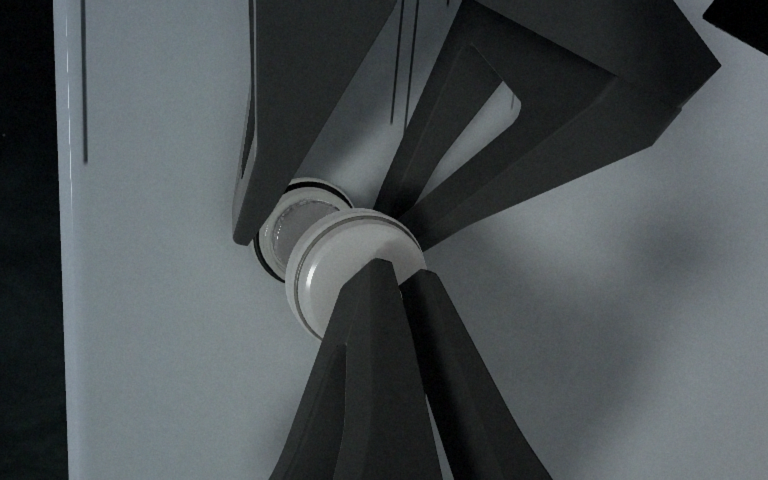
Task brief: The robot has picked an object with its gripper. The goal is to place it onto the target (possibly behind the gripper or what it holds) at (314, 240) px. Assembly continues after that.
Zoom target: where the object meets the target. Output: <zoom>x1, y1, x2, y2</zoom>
<zoom>160, 160, 420, 420</zoom>
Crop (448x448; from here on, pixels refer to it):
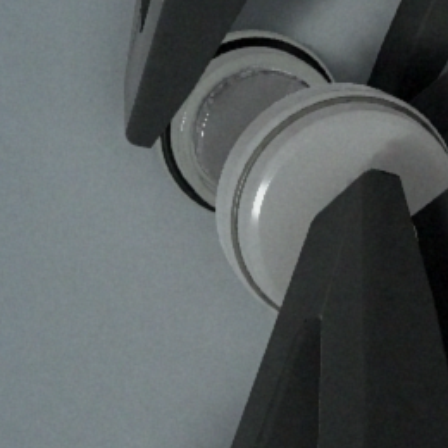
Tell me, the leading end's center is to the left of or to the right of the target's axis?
right
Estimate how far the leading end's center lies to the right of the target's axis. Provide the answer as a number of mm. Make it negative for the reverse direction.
1.0
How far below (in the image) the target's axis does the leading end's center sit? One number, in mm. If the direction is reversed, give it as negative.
1.7
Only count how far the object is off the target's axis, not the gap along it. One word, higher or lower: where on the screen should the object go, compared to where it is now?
higher
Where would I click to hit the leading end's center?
[333, 199]
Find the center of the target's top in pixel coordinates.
[266, 138]
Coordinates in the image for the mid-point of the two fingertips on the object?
[393, 199]
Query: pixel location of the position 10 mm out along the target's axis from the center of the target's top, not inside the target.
[286, 155]
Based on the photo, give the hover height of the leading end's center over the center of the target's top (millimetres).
25.9
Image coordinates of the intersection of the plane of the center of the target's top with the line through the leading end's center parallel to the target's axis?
[273, 148]
